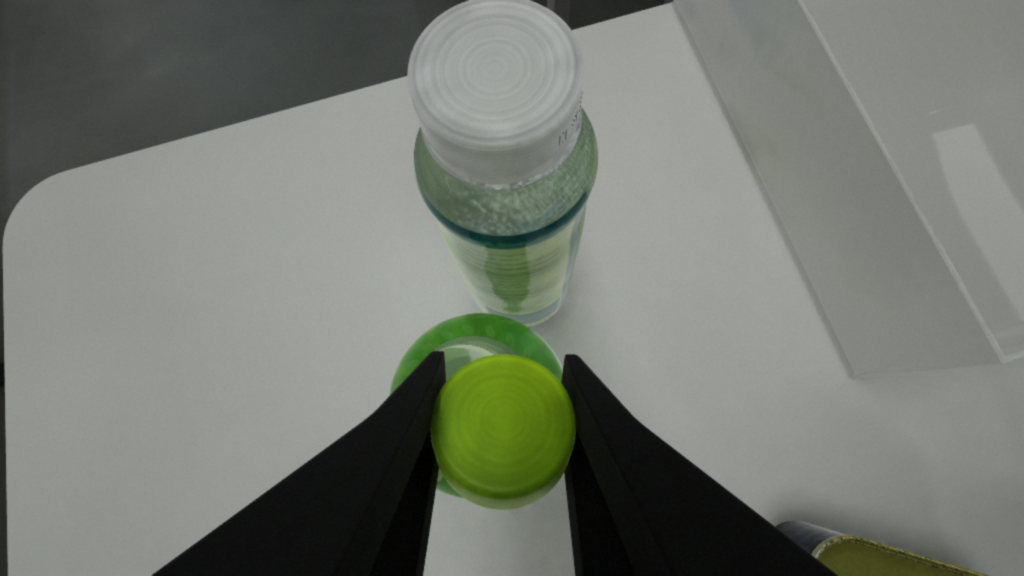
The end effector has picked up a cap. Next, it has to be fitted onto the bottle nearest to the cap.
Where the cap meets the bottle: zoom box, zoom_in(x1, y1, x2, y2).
zoom_in(300, 236, 640, 576)
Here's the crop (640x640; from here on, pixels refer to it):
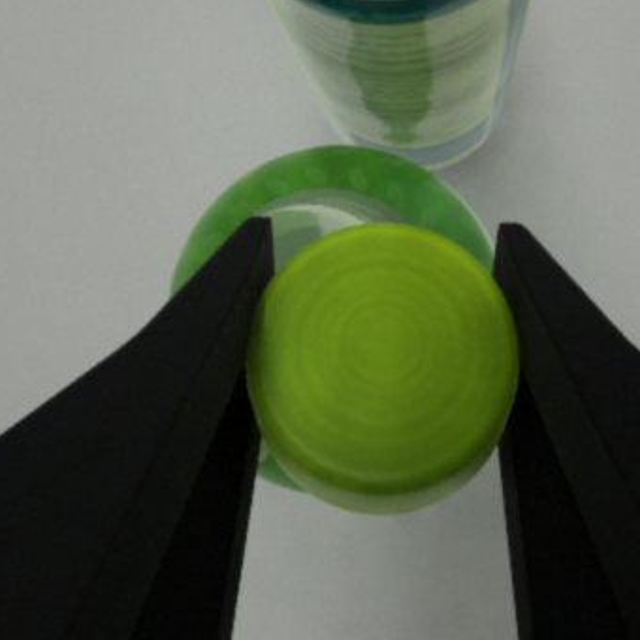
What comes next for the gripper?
Tilt the cap's back end 3.8° to the left and 18.9° toward the bottom of the picture, pivoting on its leading end. Shift the cap 13.0 mm to the left and 8.1 mm toward the top of the picture. Then slide it straight on.
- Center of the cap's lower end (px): [382, 375]
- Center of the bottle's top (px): [290, 306]
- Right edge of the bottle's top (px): [387, 306]
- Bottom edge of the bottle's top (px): [287, 410]
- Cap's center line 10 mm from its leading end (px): [382, 348]
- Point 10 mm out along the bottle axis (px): [276, 305]
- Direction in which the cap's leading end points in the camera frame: [-0.02, 0.55, 0.84]
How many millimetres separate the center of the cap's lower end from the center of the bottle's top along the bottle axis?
Can't tell exactly when looking along the axis: probably 7 to 20 mm. A look from the side would help.
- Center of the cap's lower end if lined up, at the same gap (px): [274, 304]
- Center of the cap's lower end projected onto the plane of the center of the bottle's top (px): [388, 371]
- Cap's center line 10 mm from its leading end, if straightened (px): [376, 380]
